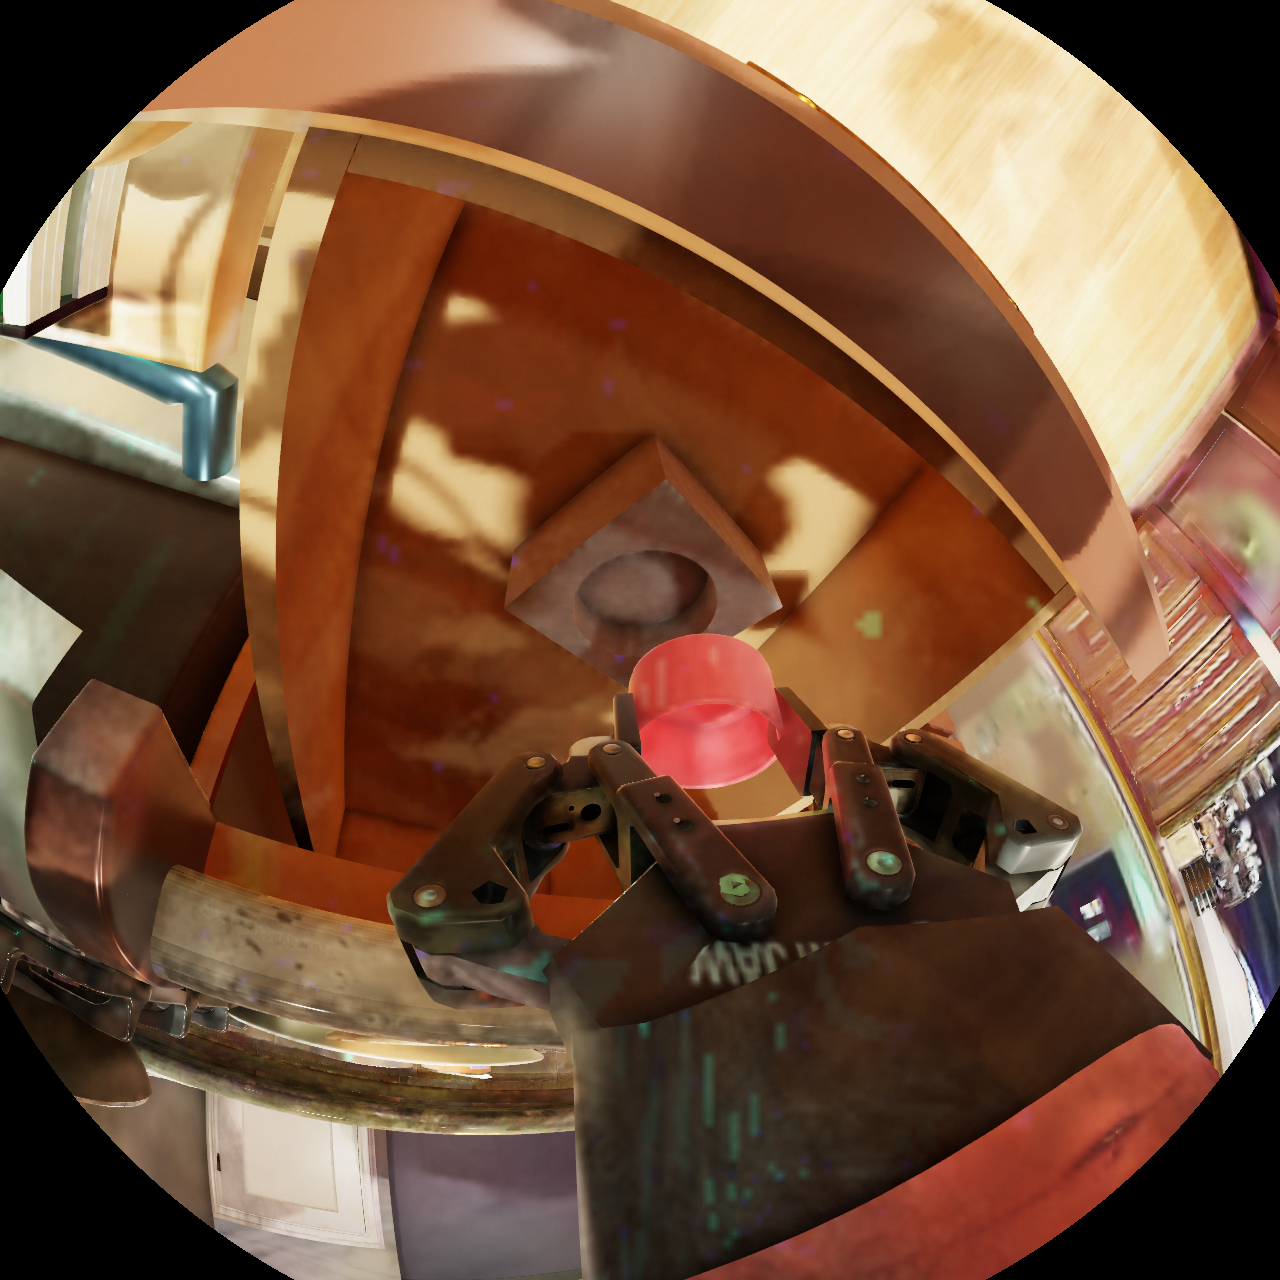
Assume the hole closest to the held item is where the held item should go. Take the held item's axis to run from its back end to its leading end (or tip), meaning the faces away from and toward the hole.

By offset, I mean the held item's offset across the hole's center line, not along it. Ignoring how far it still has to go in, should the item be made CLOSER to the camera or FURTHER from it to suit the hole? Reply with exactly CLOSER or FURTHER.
CLOSER
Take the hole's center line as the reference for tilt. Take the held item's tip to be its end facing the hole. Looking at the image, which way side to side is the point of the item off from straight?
Right
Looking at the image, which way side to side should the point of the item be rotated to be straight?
Left
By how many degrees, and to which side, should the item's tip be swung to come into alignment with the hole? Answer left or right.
5 degrees, left
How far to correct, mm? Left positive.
15.4 mm
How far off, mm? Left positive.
-15.4 mm
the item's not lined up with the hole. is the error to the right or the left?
to the right
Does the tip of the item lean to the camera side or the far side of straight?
It leans to the far side, by 4°.
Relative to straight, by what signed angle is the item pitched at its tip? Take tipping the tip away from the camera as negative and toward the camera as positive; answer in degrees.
-4°
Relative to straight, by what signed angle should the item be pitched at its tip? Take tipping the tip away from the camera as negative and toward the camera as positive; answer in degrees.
+4°
